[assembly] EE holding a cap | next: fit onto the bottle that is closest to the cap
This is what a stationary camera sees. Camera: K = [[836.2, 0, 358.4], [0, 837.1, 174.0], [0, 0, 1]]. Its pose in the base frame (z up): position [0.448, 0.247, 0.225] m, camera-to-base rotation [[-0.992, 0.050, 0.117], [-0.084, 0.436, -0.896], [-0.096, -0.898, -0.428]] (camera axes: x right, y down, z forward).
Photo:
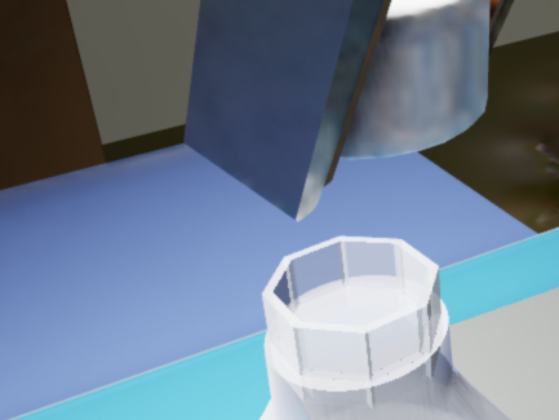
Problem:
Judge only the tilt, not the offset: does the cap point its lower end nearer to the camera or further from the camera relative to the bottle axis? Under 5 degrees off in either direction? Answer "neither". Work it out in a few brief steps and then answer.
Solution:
Lower end at [361, 107]
10 mm back along its center line: [357, 27]
If it were straight, that would be at [353, 26]
The difference has a component of 0.9 px nearer to the camera
At about 2.35 px/mm, that's 0.9 / 2.35 = 0.4 mm
Its upper end leans asin(0.4 / 10) = 2° that way, so its lower end points further from the camera
So: neither
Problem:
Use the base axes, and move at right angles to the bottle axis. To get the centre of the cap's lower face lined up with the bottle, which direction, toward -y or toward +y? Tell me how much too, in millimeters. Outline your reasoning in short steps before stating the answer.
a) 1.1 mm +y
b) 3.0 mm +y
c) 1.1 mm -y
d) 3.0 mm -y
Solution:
Move to the right ≈ -3.8 mm, along [-0.99, -0.14, 0.00]
Move further from the camera ≈ 3.6 mm, along [0.14, -0.99, 0.00]
y: -3.8 × -0.14 + 3.6 × -0.99 = -3.0 mm
So: d
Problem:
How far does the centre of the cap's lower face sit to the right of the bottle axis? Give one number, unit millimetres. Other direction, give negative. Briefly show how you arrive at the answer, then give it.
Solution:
Lower end at [361, 107], bottle at [351, 279]
Gap along the axis ≈ 26.3 mm
Pushed straight on, it lands at [380, 290]
Its miss has a component of 28.0 px to the right
Scale that way ≈ 7.34 px/mm
Offset = 28.0 / 7.34 = 3.8 mm
So: 3.8
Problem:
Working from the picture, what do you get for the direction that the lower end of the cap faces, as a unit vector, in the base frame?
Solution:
[0.05, -0.03, -1.00]
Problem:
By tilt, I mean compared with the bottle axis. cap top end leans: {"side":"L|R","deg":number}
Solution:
{"side":"R","deg":3}
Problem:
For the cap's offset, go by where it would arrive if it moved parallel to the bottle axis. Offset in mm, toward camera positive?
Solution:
3.6 mm
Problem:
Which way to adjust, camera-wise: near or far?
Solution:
Far.
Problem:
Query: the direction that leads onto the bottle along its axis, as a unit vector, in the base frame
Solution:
[0.00, 0.00, -1.00]
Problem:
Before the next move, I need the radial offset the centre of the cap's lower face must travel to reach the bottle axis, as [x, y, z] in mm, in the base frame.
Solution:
[4.3, -3.1, 0.0]
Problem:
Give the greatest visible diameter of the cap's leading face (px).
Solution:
250 px
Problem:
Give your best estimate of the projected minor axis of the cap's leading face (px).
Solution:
99 px
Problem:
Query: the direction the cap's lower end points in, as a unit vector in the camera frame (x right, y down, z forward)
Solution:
[0.05, 0.88, 0.46]
